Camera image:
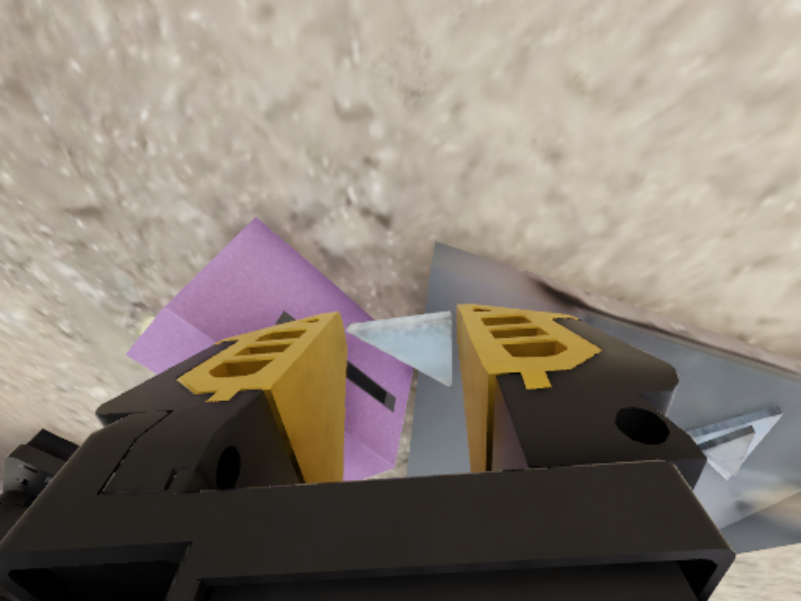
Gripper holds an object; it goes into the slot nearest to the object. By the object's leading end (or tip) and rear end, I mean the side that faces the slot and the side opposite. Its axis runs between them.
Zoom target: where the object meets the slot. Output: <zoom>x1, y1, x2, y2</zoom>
<zoom>220, 270, 480, 530</zoom>
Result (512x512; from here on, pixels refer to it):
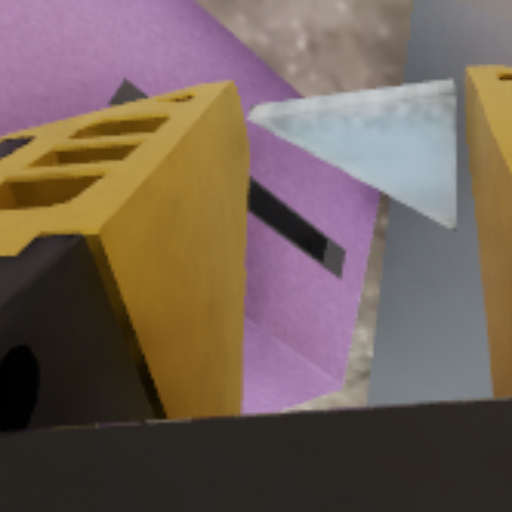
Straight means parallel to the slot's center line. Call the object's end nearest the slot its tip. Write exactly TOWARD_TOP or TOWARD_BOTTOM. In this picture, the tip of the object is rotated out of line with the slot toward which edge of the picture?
TOWARD_BOTTOM
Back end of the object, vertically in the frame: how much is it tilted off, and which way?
10°, up
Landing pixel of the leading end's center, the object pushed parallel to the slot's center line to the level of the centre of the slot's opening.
(264, 225)
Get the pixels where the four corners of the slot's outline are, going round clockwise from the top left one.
(146, 98), (328, 240), (322, 264), (133, 120)
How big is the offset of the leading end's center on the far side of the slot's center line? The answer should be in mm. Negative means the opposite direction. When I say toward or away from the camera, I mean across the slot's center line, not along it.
1
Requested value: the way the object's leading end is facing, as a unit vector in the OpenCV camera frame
[-0.61, 0.63, 0.48]
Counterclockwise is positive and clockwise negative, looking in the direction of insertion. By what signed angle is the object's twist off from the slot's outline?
+7°
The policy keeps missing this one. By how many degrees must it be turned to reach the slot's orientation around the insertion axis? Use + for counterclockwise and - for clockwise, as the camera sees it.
-7°
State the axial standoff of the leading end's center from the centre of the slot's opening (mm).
25
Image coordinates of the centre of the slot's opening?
(237, 184)
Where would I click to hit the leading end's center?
(357, 172)
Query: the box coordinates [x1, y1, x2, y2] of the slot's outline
[133, 98, 328, 264]
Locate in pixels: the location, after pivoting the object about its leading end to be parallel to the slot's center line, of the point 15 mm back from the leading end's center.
(424, 134)
